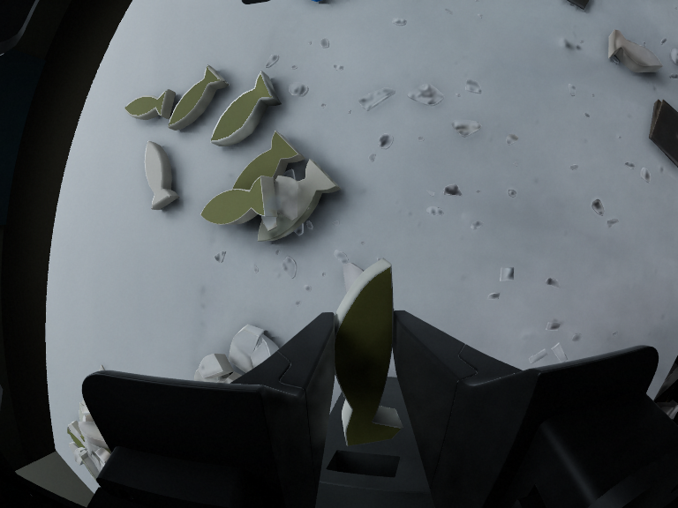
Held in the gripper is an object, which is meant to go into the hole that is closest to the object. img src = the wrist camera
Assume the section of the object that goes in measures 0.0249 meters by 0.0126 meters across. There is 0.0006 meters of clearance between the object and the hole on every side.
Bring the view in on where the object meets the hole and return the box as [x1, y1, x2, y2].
[200, 118, 590, 508]
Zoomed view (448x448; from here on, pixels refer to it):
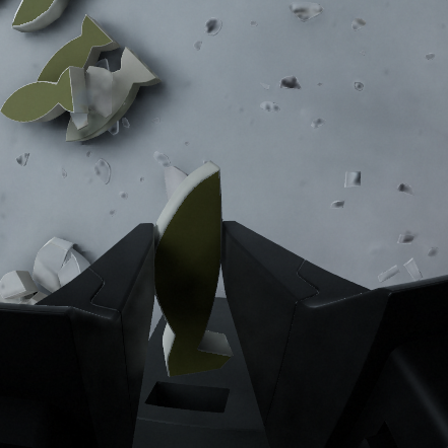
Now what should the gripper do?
Tilt the object's tail end 2° away from the camera, pivoting on its leading end. Turn it 22° clockwise, as seen from its tail end. Move the object 1 mm left. Then slide it straight in.
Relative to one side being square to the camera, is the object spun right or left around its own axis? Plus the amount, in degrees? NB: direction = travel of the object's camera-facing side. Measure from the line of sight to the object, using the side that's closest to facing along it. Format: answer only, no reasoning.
14° right
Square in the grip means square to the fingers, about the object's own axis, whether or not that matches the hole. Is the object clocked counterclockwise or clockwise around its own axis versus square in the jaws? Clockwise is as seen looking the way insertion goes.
counterclockwise
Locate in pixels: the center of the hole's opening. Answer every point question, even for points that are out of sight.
(188, 396)
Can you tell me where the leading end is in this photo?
(191, 363)
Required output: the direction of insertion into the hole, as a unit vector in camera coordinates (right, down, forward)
[0.00, 1.00, 0.05]
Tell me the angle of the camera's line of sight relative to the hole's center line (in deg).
52
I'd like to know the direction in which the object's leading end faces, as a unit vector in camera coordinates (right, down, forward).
[0.01, 1.00, 0.08]
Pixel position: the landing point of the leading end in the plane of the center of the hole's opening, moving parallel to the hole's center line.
(190, 397)
